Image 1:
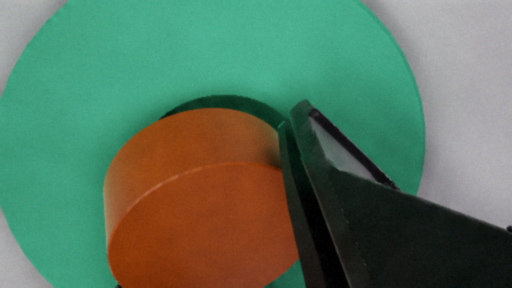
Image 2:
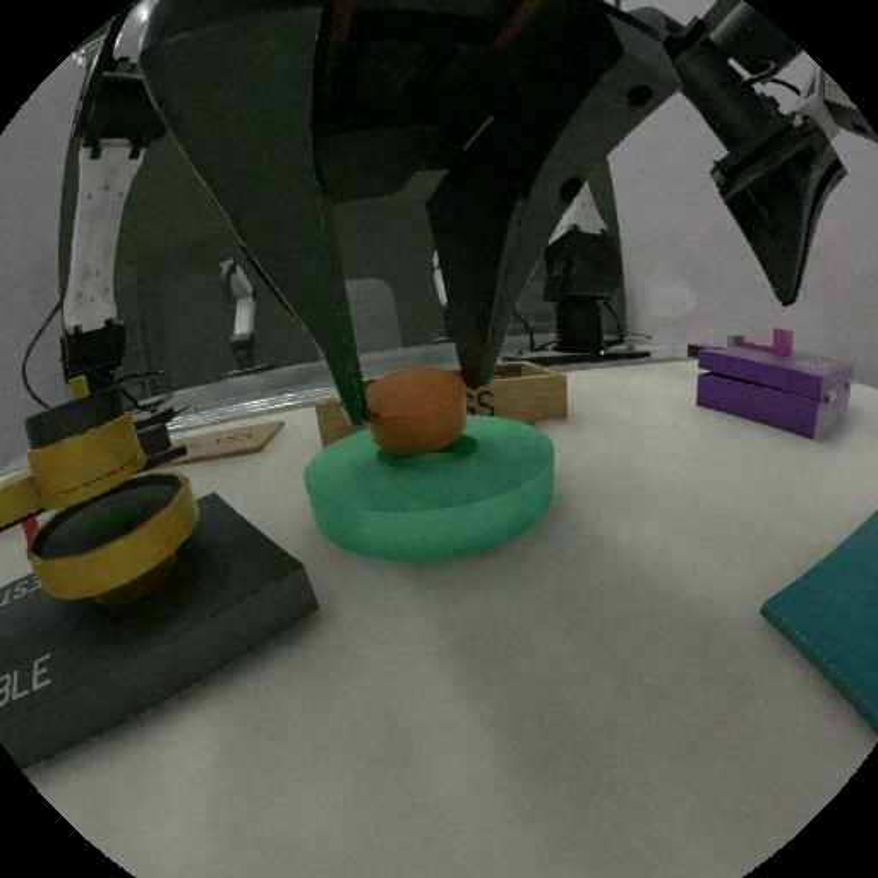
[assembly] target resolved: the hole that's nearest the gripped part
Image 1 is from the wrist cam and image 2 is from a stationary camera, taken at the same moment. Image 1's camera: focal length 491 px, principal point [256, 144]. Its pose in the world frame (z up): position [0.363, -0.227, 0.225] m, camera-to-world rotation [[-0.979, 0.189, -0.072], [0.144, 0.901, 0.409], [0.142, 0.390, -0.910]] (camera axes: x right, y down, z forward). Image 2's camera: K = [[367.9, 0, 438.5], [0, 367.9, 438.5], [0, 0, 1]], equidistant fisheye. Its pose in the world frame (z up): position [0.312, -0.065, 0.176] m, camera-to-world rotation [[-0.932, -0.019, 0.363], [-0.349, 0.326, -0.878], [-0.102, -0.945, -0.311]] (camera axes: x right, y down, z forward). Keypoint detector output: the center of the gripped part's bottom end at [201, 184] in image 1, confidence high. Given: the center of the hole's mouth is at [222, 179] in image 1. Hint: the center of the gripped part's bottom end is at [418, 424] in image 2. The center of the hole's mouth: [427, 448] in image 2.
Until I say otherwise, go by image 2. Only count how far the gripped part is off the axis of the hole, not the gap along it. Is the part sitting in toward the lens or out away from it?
out

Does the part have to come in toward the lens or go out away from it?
in

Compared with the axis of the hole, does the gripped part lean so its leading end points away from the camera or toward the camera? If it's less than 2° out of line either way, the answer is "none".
away

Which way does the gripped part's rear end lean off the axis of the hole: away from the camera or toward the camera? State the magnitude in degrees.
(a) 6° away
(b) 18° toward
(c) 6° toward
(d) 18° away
b
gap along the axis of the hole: 7.8 mm
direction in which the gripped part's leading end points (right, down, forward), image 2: [0.11, 0.80, 0.59]
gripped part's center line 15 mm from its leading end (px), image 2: [412, 388]

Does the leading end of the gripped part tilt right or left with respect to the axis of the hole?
right

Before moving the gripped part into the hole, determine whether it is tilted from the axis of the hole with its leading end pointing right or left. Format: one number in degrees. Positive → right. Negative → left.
2

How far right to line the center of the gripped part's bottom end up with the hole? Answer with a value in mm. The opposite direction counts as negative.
2.2

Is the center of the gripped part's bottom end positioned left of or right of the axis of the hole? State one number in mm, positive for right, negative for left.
-2.2
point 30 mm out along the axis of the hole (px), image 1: [238, 267]
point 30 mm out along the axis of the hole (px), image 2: [417, 365]
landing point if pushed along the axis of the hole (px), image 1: [199, 167]
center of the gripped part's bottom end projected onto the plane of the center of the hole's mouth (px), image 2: [420, 444]
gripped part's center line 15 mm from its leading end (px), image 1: [217, 244]

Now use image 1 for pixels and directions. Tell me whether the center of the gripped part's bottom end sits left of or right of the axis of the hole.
left
